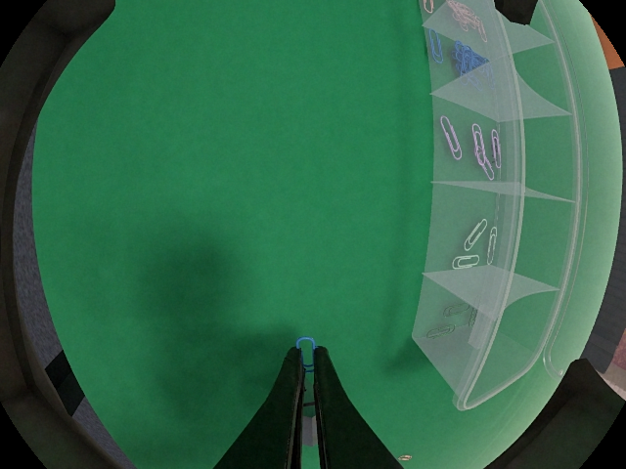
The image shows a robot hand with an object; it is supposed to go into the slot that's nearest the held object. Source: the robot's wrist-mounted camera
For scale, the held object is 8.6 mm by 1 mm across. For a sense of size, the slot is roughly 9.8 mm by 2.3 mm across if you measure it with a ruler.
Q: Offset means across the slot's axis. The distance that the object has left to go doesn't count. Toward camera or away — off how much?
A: 4.0 mm away from the camera.
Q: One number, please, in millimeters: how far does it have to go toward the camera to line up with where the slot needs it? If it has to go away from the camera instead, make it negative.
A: +4.0 mm
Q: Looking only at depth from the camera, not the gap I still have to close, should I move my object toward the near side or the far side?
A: Toward the near side.
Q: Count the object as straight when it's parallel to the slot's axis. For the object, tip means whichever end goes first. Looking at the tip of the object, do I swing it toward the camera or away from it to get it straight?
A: Toward
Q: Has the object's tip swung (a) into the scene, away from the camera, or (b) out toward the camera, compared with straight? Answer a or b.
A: a
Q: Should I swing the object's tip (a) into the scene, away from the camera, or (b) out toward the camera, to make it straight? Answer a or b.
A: b
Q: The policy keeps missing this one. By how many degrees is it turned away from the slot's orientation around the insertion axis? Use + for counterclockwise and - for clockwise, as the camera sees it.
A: -12°
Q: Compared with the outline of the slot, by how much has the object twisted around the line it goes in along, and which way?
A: Clockwise, 12°.
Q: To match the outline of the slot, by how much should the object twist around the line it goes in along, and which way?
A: Anticlockwise, 12°.
